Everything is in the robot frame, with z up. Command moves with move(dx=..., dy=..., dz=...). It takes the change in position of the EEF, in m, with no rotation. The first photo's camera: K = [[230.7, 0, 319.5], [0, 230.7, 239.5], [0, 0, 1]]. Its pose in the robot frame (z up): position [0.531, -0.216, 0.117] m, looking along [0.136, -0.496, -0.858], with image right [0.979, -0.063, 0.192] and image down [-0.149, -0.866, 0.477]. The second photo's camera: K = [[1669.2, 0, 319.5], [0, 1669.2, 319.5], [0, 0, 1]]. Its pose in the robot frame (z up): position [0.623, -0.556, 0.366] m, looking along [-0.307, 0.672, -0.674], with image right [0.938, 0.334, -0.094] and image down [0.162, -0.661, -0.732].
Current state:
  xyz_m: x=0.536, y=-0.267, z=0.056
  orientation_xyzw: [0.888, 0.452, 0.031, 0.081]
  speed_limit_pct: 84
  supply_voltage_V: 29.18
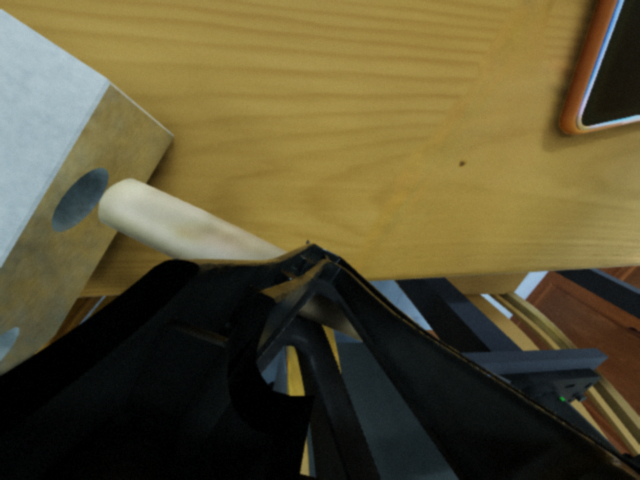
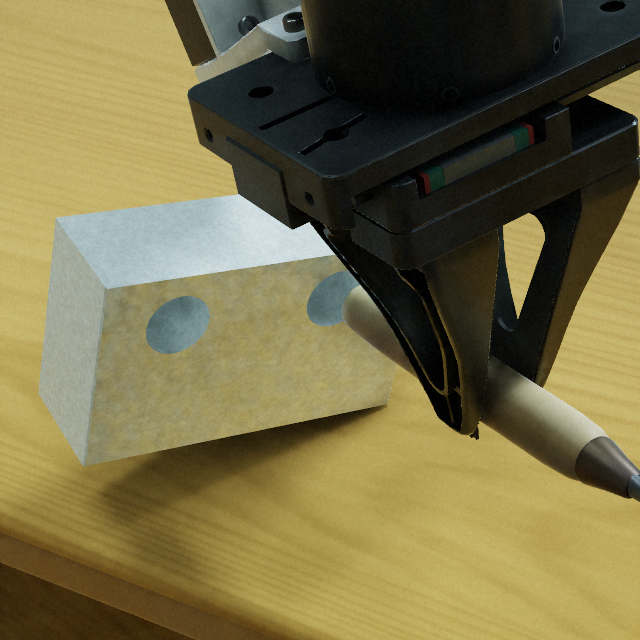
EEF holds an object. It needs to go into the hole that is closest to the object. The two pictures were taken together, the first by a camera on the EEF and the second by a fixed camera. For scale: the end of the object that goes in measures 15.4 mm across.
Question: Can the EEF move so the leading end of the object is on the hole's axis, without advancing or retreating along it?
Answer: move(dx=-0.003, dy=-0.003, dz=0.000)
